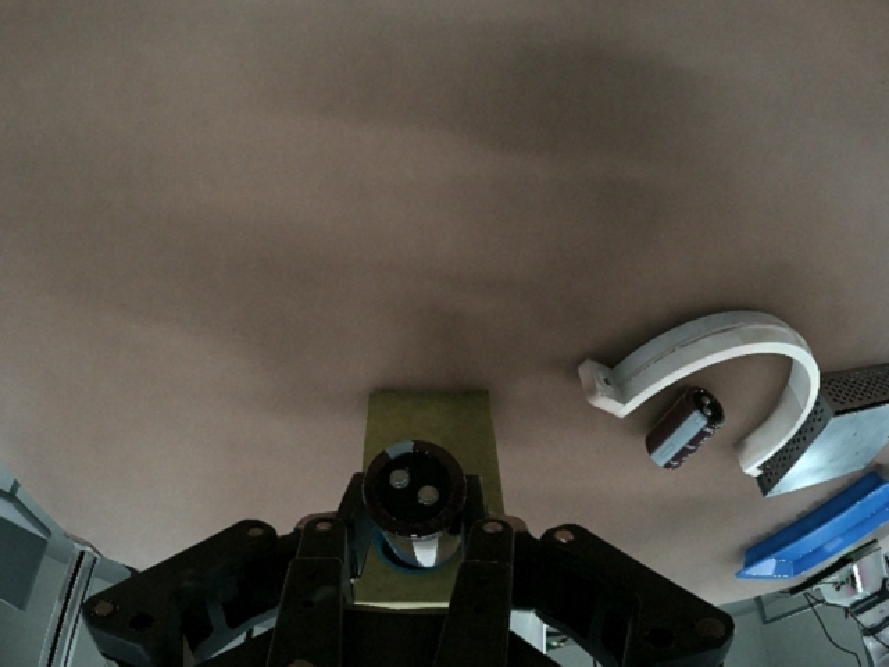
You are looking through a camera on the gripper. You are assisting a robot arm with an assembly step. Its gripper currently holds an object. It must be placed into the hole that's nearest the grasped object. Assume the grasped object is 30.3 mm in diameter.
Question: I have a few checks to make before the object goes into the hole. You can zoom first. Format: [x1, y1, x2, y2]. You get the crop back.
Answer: [320, 360, 570, 610]
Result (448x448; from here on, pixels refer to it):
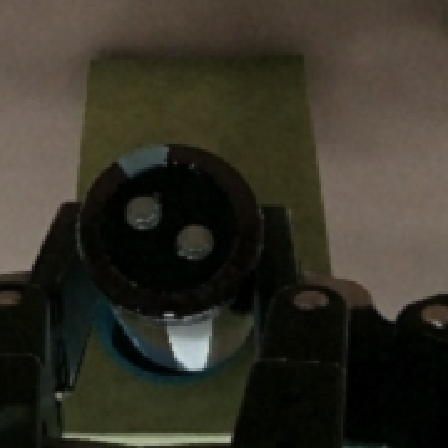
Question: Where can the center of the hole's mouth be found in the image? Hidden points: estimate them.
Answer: (173, 310)
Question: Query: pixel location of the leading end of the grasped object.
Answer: (188, 307)
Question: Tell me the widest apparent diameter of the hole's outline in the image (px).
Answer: 142 px
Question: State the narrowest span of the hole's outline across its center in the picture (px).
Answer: 126 px
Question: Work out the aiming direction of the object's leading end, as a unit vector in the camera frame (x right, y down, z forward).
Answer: [0.01, 0.62, 0.79]
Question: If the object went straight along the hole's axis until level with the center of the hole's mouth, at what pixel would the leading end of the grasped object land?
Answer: (189, 312)
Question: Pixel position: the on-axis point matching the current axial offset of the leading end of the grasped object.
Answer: (172, 305)
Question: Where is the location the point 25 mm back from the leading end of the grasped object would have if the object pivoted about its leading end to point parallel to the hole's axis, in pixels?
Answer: (184, 260)
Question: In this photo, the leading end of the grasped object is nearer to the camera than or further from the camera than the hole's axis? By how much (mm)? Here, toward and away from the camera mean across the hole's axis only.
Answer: Nearer, 1.1 mm
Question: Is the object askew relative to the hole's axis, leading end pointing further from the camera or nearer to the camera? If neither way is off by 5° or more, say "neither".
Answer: Further
